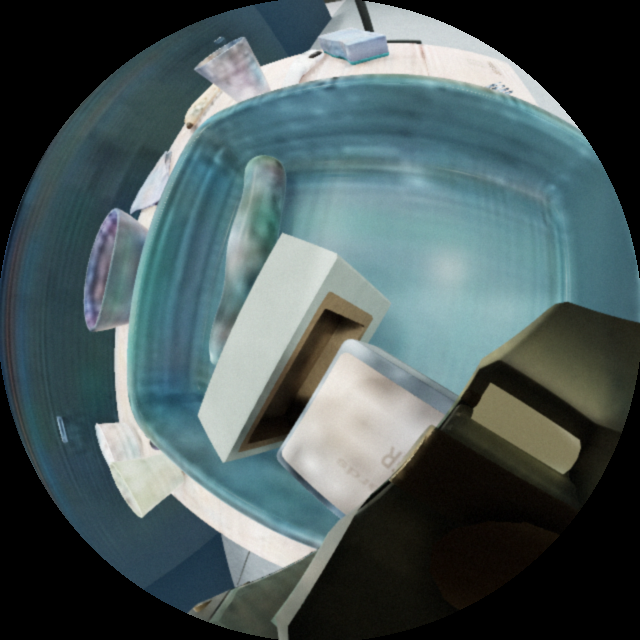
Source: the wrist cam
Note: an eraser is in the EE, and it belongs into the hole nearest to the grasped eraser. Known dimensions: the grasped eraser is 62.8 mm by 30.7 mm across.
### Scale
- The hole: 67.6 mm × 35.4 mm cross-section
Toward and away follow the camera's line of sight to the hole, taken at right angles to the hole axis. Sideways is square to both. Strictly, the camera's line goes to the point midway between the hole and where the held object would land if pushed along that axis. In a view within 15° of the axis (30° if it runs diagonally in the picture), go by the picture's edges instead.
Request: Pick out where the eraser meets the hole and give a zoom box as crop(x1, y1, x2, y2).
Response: crop(190, 260, 440, 510)
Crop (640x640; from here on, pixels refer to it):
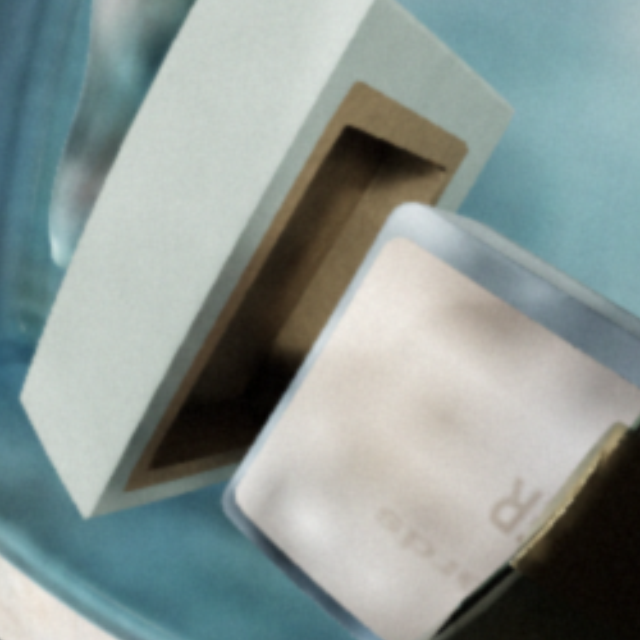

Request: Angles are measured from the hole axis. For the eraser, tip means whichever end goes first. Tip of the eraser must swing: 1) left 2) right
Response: 2

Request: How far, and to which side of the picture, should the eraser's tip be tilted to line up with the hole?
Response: 3.6° to the right

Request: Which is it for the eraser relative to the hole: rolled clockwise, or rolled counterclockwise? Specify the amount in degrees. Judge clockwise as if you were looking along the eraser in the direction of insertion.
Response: 1.3° clockwise

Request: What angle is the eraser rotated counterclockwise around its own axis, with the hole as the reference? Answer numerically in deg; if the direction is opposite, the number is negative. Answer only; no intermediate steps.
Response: -1.3

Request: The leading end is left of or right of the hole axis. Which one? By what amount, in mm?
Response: 0.7 mm right

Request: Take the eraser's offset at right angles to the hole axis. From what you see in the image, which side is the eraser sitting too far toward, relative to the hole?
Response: The right

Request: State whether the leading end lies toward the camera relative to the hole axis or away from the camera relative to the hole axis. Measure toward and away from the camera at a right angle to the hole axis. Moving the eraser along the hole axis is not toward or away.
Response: away

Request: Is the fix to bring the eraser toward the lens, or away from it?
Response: Toward the lens, 6.9 mm.

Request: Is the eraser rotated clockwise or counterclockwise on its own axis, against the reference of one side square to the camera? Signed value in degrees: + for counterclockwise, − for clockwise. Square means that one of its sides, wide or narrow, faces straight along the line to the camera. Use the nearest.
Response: 24.3

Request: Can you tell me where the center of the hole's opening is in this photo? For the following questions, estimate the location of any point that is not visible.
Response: [300, 323]

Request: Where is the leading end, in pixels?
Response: [345, 360]

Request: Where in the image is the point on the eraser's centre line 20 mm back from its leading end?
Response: [435, 432]

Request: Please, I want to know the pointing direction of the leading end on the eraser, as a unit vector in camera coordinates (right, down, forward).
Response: [-0.71, -0.44, 0.55]

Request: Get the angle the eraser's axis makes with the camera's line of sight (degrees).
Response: 70.3

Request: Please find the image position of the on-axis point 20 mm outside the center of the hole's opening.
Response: [385, 403]

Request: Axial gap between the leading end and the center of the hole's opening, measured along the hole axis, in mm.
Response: 7.8 mm

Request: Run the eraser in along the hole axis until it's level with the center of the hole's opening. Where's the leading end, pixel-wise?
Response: [315, 332]

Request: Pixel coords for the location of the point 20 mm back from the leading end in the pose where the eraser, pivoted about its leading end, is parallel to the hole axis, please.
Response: [430, 437]
